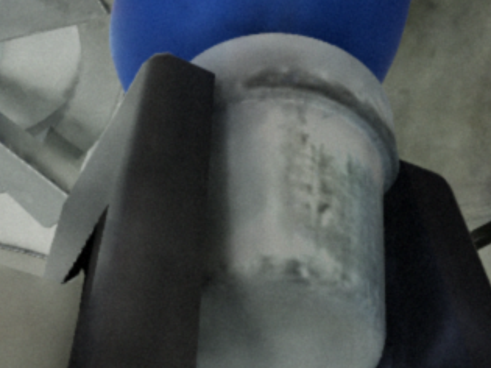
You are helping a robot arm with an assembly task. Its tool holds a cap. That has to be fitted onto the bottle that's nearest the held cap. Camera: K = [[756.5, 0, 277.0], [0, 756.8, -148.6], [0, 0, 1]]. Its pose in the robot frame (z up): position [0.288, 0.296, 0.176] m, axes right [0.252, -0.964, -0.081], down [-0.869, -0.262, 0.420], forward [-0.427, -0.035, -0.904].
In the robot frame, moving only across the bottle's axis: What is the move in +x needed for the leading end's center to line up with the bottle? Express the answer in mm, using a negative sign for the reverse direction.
0
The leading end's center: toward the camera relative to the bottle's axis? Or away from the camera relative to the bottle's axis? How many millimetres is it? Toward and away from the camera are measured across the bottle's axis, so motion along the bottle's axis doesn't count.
0 mm
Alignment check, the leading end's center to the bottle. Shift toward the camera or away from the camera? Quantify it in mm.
0 mm
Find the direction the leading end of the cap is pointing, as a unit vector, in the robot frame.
[-0.01, 0.05, -1.00]
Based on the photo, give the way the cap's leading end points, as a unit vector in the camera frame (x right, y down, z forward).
[0.03, -0.43, 0.90]
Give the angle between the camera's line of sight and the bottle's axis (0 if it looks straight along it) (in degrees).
43°
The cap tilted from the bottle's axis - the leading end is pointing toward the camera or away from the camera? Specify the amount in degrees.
0°
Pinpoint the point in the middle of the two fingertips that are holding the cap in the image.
(257, 188)
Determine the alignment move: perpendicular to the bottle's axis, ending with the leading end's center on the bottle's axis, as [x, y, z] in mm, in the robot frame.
[-0.3, 3.8, 0.0]
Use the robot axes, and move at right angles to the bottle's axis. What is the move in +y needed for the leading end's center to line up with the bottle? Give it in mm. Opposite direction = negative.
4
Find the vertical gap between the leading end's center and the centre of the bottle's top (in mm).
4 mm
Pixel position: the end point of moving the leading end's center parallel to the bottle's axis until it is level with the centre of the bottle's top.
(279, 96)
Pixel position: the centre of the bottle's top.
(247, 89)
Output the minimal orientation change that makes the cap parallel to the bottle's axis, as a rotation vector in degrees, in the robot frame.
[-3, 0, 0]
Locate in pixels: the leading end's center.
(276, 122)
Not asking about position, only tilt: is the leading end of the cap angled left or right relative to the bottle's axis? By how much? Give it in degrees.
left, 3°
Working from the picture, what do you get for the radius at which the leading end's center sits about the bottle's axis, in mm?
4 mm
